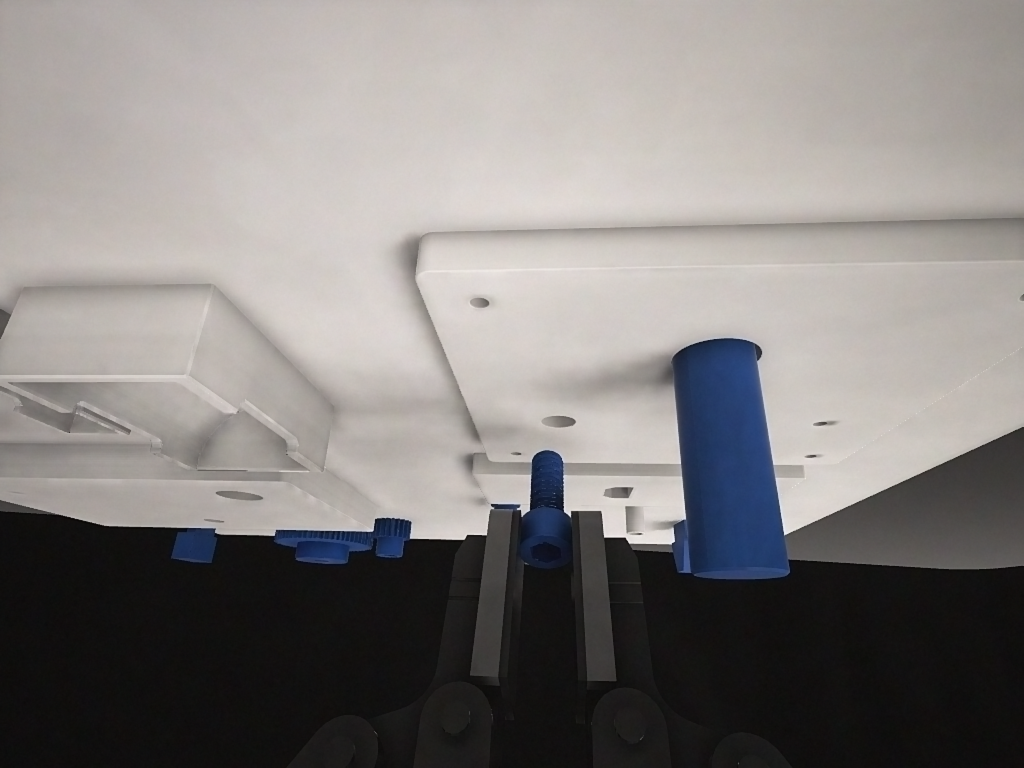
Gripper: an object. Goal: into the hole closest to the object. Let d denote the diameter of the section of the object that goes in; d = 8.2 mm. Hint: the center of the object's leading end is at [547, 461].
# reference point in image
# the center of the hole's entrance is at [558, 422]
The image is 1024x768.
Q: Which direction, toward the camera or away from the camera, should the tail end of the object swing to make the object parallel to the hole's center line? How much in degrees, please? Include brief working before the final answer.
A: If it were straight, the object would be seen about 74° from end-on
It's seen about 47° from end-on
Its tail end leans 74 - 47 = 27° toward the camera, so its leading end points away from the camera
Final answer: away, 27°

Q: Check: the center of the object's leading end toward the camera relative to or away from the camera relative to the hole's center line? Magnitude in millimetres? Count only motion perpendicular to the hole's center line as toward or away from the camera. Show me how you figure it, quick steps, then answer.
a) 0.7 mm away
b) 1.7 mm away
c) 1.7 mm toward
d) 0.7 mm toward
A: Leading end at [547, 461], hole at [558, 422]
Gap along the axis ≈ 10.4 mm
Pushed straight in, it lands at [547, 424]
Its miss has a component of 2.1 px away from the camera
Scale that way ≈ 1.26 px/mm
Offset = 2.1 / 1.26 = 1.7 mm
Final answer: b

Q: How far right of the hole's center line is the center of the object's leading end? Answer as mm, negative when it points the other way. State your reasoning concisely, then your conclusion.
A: Leading end at [547, 461], hole at [558, 422]
Gap along the axis ≈ 10.4 mm
Pushed straight in, it lands at [547, 424]
Its miss has a component of 10.5 px left
Scale that way ≈ 3.71 px/mm
Offset = 10.5 / 3.71 = 2.8 mm
Final answer: -2.8
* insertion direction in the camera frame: [0.03, -0.91, 0.40]
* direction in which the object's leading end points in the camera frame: [0.06, -0.63, 0.78]
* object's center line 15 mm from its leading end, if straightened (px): [547, 518]
